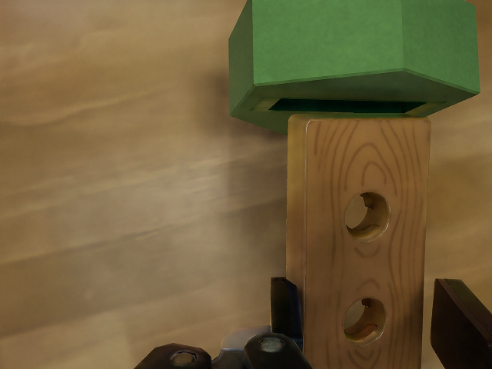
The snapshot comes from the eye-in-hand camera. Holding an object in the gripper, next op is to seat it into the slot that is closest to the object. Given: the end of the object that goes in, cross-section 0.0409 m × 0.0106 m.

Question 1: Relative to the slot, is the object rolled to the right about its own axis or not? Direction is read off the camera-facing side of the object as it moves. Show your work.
Across its leading end, its midline runs from (297, 113) to (418, 113)
Matched to the slot, that would run from (292, 113) to (427, 113)
So it's rolled about 12° to the right
=> yes

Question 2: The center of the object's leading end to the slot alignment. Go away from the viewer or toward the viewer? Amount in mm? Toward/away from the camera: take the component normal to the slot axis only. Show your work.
Leading end at (361, 113), slot at (346, 106)
Gap along the axis ≈ 6.6 mm
Pushed straight in, it lands at (360, 90)
Its miss has a component of 15.4 px toward the viewer
Scale that way ≈ 0.8 px/mm
Offset = 15.4 / 0.8 = 19.2 mm
=> away, 19.2 mm

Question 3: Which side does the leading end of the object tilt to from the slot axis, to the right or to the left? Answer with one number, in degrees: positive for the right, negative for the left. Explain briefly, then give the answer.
Leading end at (361, 113)
50 mm back along its center line: (356, 286)
If it were straight, that would be at (367, 294)
The difference has a component of 10.7 px to the left
At about 3.64 px/mm, that's 10.7 / 3.64 = 2.9 mm
Its back end leans asin(2.9 / 50) = 3° that way, so its leading end points to the right
=> 3

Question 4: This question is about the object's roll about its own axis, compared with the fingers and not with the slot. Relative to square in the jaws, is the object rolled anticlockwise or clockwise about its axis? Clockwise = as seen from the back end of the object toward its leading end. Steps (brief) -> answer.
Across its leading end, its midline runs from (297, 113) to (418, 113)
Square in the fingers, that would run from (289, 113) to (433, 113)
So it's rolled about 24° clockwise
=> clockwise

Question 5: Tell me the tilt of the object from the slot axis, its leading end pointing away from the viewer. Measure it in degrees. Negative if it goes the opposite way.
-12

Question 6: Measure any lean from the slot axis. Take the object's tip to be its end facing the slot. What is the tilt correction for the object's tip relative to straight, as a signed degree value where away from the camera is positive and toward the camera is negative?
+12°
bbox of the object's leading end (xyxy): [290, 113, 424, 113]
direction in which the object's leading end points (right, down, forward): [0.00, -0.99, -0.13]
